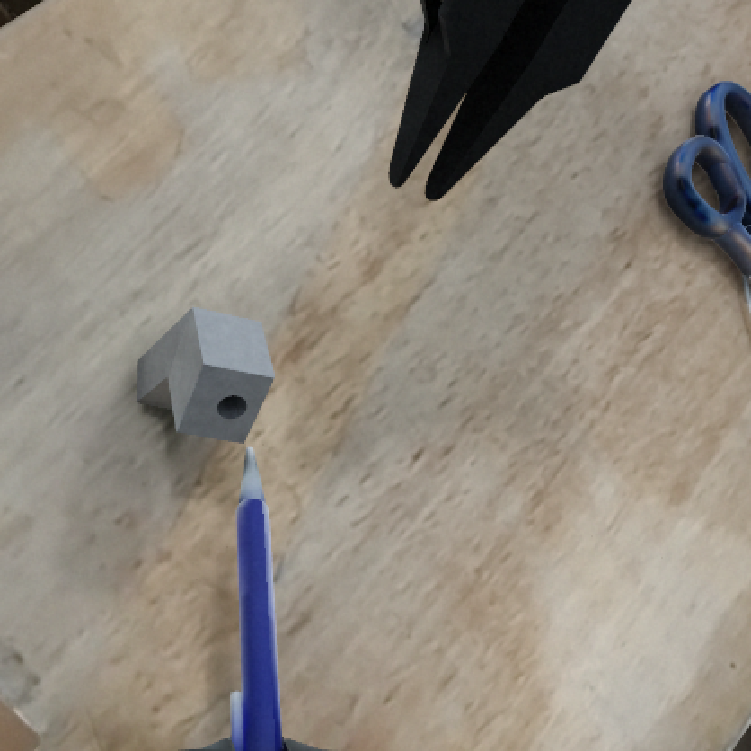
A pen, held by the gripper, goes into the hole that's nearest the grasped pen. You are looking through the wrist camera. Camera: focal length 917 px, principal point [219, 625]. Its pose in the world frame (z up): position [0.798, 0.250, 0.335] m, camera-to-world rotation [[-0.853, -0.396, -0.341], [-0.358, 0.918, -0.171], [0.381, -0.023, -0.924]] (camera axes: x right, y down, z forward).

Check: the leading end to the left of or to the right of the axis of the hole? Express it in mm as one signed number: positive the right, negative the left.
3
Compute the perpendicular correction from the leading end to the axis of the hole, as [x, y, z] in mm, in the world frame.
[-1.2, 2.9, -4.5]
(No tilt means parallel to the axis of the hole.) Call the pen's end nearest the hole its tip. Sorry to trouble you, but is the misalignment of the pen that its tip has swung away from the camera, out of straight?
No
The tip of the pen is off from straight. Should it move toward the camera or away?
away
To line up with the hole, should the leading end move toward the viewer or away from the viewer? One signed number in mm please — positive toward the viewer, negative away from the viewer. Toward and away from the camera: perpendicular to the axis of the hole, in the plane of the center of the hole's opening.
-5
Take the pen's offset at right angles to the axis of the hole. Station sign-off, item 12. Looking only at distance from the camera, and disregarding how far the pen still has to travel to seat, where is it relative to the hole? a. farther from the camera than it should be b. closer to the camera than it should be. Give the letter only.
b
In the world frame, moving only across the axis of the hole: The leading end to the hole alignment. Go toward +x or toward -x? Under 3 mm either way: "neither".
neither
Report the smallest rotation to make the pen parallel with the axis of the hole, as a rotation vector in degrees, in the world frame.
[6, -1, 4]
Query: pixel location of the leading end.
[249, 449]
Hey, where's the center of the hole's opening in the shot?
[232, 407]
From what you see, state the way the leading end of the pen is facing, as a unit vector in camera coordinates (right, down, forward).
[-0.02, -0.84, 0.55]
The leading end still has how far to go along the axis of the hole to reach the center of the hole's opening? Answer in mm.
25 mm
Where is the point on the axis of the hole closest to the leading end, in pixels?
[243, 462]
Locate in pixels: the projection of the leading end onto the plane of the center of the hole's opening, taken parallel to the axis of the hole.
[237, 394]
